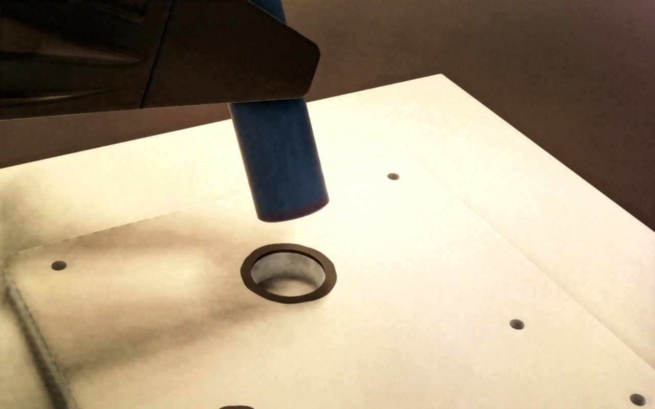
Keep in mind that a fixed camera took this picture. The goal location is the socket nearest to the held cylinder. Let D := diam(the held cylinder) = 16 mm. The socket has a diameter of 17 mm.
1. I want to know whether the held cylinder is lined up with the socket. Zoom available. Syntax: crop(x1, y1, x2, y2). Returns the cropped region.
crop(140, 60, 440, 360)
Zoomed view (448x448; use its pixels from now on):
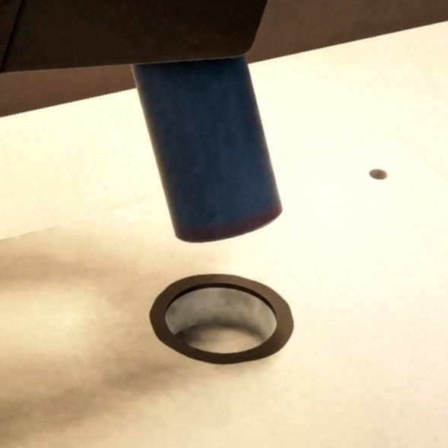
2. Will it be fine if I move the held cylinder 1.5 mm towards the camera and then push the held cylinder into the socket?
Not yet. That move goes the wrong way. Tilt the held cylinder's rear end 18 deg right and 20 deg towards the camera, pivoting on its leading end. Move the held cylinder 1.5 mm away from the camera. Then slide it straight in.
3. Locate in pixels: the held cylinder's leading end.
(229, 224)
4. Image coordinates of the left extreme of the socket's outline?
(164, 312)
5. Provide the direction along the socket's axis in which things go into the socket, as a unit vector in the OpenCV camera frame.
[-0.08, 0.82, 0.57]
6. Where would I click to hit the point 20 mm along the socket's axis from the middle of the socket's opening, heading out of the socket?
(229, 209)
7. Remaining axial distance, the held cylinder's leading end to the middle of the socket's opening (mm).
18.3 mm
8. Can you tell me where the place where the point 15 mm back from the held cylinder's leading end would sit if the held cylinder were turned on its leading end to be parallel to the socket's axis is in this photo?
(236, 137)
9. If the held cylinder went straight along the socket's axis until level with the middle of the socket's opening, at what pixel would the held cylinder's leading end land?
(222, 323)
